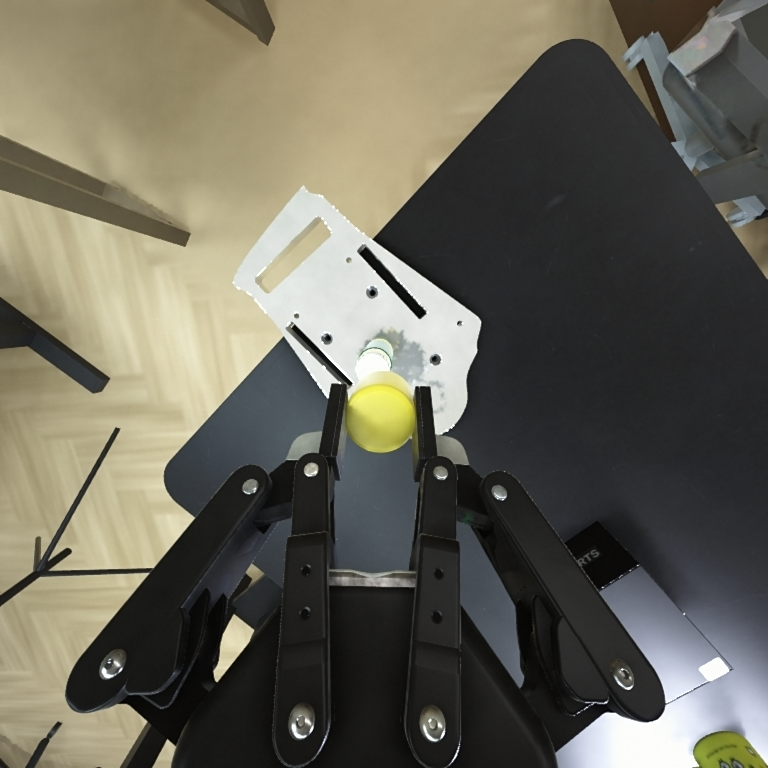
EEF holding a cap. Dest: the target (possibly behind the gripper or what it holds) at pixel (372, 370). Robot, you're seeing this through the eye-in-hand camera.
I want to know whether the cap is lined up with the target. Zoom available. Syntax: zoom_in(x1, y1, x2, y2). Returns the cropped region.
zoom_in(330, 330, 450, 450)
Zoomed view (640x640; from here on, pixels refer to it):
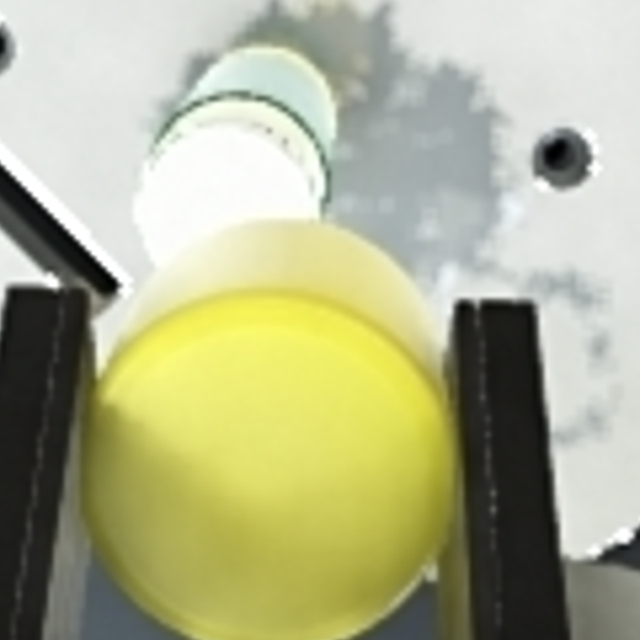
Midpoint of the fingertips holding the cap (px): (270, 344)
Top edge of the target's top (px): (224, 128)
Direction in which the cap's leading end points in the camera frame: [0.03, -0.24, 0.97]
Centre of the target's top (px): (225, 214)
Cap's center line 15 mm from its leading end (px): (273, 424)
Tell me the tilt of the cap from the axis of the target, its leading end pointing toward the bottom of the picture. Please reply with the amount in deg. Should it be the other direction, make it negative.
-0.4
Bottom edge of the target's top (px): (226, 298)
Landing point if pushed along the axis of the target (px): (300, 220)
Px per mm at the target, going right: 7.0
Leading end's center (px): (279, 375)
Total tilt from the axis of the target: 0.4 degrees
